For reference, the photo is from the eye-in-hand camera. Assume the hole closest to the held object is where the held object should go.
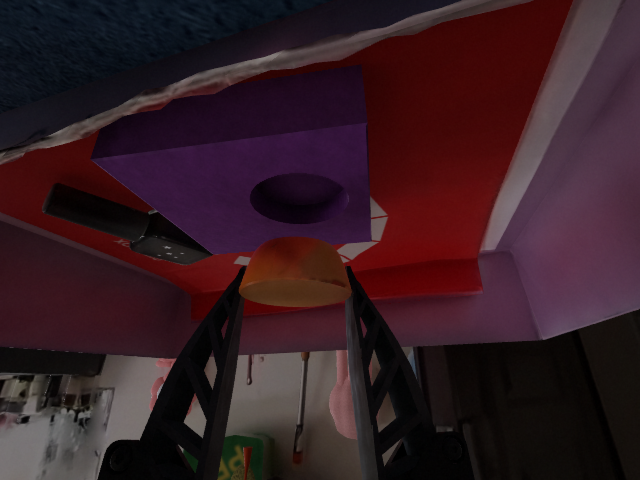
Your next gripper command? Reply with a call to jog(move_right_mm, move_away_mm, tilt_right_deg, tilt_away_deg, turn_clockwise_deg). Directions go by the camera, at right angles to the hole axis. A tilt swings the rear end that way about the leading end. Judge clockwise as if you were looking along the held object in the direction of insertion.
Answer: jog(0.9, -2.3, 1, 0, 0)
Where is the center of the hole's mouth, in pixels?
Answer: [299, 202]
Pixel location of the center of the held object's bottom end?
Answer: [297, 252]
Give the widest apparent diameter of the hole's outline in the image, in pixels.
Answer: 99
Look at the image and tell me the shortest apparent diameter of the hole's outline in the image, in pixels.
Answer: 51
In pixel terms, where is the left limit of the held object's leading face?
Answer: [255, 251]
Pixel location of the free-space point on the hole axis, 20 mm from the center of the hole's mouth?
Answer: [299, 248]
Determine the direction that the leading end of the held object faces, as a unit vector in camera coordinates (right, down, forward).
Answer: [0.00, -0.92, 0.40]
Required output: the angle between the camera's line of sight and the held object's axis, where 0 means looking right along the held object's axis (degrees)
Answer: 69
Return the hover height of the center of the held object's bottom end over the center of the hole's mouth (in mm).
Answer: 20.4
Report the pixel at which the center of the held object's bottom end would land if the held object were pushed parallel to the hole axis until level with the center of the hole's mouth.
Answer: [297, 205]
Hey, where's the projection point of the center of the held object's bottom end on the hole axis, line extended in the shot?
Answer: [299, 249]
